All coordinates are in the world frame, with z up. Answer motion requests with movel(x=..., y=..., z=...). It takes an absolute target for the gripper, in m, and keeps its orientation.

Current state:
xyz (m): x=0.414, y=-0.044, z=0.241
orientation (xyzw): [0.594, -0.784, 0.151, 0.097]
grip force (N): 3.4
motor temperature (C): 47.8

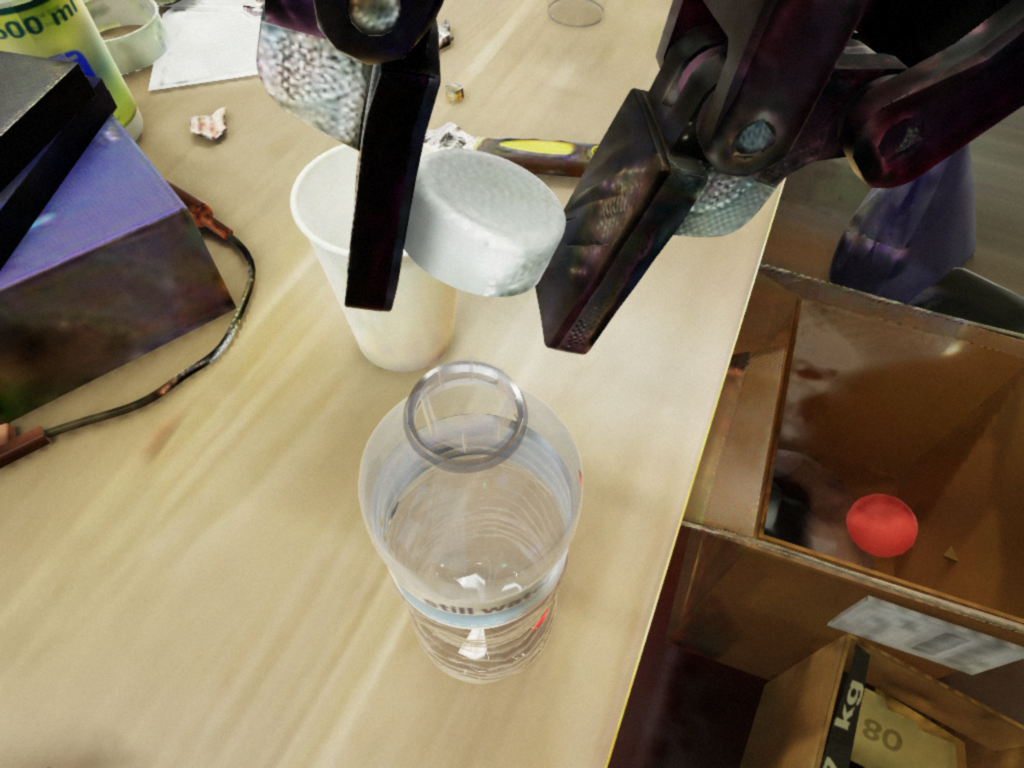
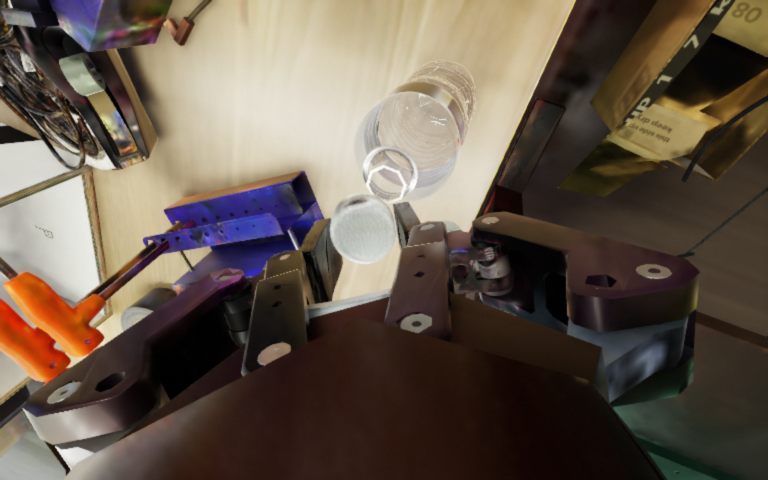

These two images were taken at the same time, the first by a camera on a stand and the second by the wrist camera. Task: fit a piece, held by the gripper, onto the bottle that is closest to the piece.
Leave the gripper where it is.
movel(x=0.414, y=-0.044, z=0.241)
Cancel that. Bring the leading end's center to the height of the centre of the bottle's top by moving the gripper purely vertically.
movel(x=0.414, y=-0.044, z=0.197)
